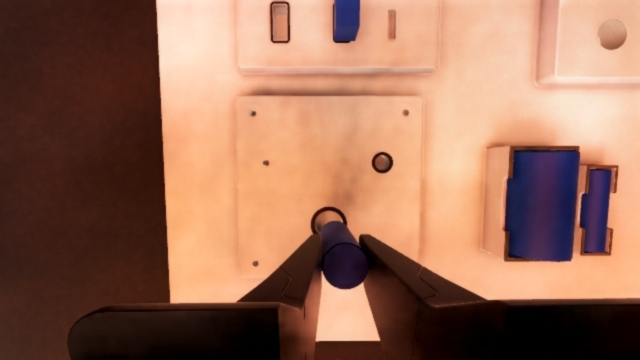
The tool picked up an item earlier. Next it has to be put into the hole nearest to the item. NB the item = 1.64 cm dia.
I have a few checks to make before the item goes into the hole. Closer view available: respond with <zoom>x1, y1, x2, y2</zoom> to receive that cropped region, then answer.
<zoom>270, 180, 380, 290</zoom>
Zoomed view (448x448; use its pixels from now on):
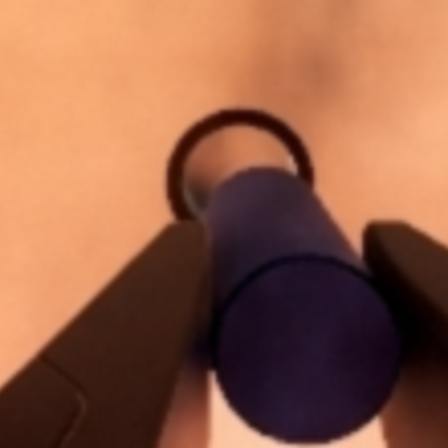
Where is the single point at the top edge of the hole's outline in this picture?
(240, 124)
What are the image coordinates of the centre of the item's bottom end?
(264, 227)
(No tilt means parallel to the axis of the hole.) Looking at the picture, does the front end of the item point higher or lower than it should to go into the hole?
lower
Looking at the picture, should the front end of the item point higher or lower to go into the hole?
higher
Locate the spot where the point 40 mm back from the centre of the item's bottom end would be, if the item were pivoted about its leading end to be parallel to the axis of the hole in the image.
(292, 352)
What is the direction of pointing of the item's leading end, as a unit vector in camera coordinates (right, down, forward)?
[-0.02, 0.00, 1.00]
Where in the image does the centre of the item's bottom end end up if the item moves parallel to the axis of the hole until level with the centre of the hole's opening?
(256, 192)
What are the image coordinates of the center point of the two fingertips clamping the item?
(272, 270)
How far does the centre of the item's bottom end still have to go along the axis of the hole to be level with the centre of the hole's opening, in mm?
Unclear from nearly end-on: about 10 to 27 mm. A look from the side would settle it.
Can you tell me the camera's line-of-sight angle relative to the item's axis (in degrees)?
13°
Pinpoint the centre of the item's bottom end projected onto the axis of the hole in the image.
(246, 215)
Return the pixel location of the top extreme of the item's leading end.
(263, 165)
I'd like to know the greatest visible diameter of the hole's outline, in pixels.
116 px
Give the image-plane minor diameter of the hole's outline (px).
113 px
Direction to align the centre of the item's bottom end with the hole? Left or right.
Left
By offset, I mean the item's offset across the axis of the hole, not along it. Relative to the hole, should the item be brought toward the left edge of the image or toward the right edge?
It should be brought toward the left edge.
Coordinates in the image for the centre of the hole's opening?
(240, 182)
